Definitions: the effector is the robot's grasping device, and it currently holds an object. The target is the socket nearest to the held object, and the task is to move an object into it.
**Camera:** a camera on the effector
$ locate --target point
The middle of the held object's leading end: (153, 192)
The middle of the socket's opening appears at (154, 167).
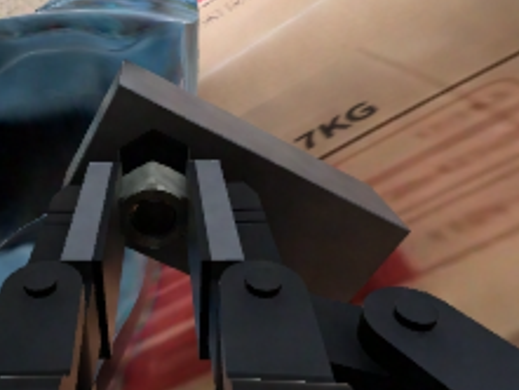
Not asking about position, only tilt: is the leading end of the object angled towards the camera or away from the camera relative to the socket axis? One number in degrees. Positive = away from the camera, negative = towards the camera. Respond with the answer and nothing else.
-4
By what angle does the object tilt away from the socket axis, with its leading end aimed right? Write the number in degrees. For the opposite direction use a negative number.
1
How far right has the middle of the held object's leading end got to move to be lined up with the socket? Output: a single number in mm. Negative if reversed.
0.3
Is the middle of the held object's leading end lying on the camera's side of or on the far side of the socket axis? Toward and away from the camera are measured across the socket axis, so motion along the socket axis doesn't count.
Far side
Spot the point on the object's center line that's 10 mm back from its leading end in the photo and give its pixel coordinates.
(153, 216)
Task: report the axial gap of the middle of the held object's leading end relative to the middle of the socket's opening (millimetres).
9.8
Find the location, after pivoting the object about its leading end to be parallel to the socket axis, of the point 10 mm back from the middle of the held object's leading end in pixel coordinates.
(153, 213)
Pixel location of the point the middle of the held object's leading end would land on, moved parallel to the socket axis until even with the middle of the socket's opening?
(153, 174)
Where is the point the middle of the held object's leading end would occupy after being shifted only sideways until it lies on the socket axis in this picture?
(154, 184)
